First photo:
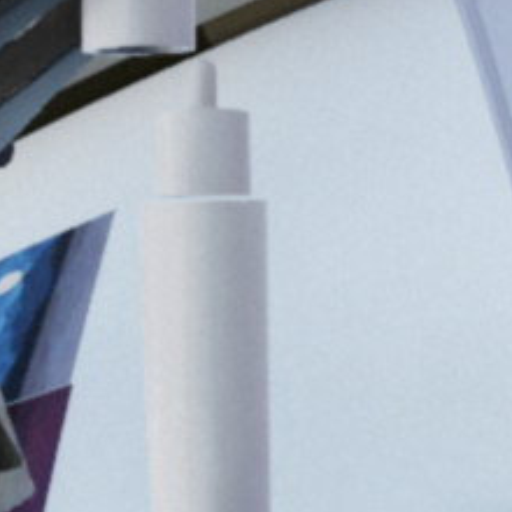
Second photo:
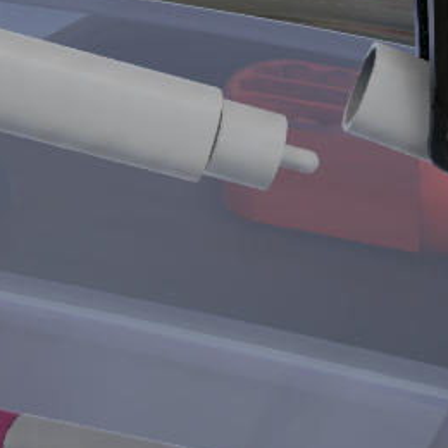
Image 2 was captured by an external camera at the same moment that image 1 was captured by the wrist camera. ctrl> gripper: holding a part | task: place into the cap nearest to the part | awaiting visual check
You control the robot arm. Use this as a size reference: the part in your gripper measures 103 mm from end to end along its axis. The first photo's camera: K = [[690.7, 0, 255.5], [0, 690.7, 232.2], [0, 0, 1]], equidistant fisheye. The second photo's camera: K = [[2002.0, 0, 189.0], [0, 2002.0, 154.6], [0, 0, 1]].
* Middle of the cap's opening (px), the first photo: (139, 50)
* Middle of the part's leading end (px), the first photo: (203, 58)
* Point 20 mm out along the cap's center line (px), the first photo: (142, 211)
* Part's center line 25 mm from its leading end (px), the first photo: (205, 286)
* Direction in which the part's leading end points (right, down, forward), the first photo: [-0.01, -1.00, -0.04]
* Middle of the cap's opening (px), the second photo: (360, 86)
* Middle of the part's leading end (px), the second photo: (318, 164)
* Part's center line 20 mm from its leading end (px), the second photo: (175, 126)
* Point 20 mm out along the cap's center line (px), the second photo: (220, 33)
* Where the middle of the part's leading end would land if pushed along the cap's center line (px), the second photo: (331, 169)
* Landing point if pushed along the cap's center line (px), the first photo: (202, 42)

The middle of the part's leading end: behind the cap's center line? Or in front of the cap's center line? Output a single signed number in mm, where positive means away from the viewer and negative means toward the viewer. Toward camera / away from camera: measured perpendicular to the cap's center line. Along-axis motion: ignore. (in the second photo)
-1.4

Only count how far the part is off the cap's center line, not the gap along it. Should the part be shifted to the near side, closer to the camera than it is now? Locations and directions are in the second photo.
No

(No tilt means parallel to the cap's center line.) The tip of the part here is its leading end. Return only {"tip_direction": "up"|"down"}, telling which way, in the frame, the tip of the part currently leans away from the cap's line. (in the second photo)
{"tip_direction": "up"}

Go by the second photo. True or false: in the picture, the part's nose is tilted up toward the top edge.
True

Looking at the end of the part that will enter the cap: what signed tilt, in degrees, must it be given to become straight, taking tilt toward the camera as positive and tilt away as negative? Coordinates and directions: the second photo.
6°

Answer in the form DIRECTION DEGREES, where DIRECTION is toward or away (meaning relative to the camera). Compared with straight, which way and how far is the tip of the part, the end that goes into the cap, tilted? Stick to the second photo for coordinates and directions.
away 6
